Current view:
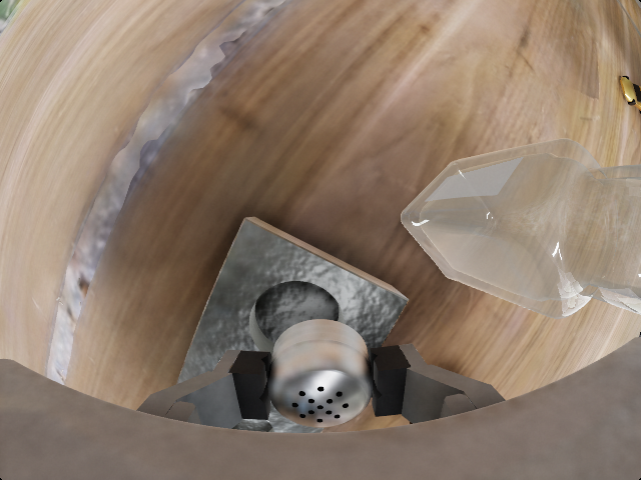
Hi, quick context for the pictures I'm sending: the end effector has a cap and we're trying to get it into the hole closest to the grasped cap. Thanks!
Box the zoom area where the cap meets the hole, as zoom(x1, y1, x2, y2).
zoom(180, 240, 420, 480)
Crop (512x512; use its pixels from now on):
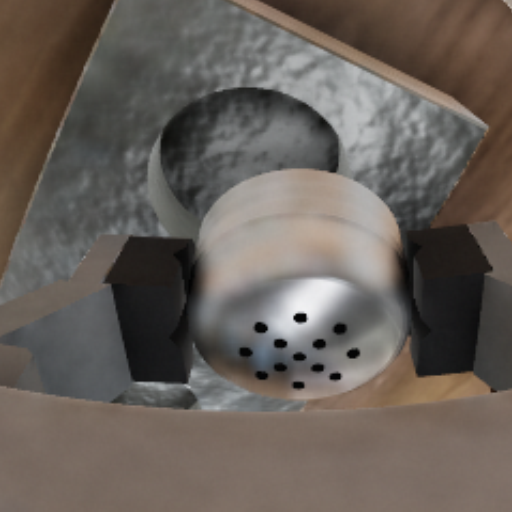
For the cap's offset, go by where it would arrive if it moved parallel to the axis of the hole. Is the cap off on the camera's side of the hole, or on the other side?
the other side
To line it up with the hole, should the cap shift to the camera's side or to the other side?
the camera's side
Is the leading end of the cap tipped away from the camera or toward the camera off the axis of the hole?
toward
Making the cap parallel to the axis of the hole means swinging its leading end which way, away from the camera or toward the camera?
away
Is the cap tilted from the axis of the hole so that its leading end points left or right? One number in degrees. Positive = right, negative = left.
+5
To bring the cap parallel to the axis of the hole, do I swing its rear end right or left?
right
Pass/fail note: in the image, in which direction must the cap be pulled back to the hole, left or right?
Left
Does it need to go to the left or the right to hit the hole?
left
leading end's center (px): (299, 254)
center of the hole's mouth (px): (248, 185)
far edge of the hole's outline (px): (256, 270)
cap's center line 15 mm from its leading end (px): (299, 318)
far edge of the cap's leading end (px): (304, 323)
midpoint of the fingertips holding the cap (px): (299, 269)
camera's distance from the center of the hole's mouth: 9.8 cm
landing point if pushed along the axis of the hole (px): (296, 236)
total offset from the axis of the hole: 12.7 mm
